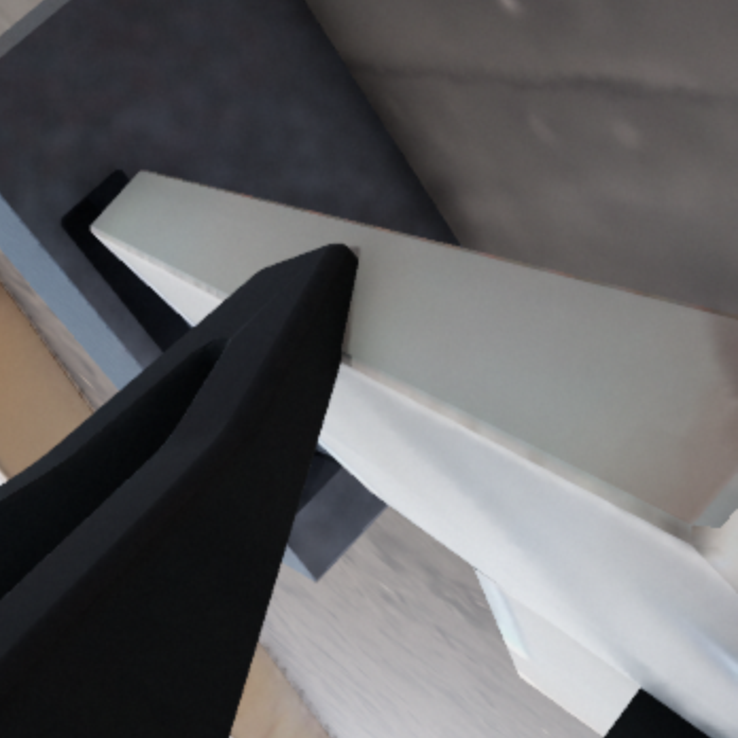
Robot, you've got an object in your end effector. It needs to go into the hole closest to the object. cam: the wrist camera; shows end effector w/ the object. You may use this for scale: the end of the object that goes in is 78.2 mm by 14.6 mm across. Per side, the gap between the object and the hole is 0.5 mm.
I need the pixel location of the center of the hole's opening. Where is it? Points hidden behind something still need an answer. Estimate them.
(212, 351)
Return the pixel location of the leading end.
(261, 338)
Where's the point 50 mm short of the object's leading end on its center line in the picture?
(378, 402)
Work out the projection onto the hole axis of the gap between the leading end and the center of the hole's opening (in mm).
11.2 mm
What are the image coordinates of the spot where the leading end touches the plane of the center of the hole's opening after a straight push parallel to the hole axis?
(234, 331)
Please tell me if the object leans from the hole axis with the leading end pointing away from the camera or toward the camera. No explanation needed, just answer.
away
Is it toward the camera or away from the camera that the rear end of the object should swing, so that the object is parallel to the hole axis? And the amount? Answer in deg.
away, 7°
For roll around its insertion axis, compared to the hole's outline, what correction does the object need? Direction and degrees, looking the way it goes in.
Clockwise 8°
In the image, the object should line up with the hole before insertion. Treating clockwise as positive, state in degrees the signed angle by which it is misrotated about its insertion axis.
-8°
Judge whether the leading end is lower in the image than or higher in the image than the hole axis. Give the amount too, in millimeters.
higher, 5.1 mm
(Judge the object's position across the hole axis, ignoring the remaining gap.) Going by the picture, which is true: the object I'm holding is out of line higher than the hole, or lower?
higher
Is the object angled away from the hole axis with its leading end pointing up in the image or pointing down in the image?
up
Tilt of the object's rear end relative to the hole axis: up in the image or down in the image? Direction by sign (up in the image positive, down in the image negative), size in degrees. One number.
-6
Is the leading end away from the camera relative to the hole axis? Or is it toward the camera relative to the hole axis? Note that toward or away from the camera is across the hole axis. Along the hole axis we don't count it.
away
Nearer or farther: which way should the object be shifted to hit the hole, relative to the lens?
Nearer
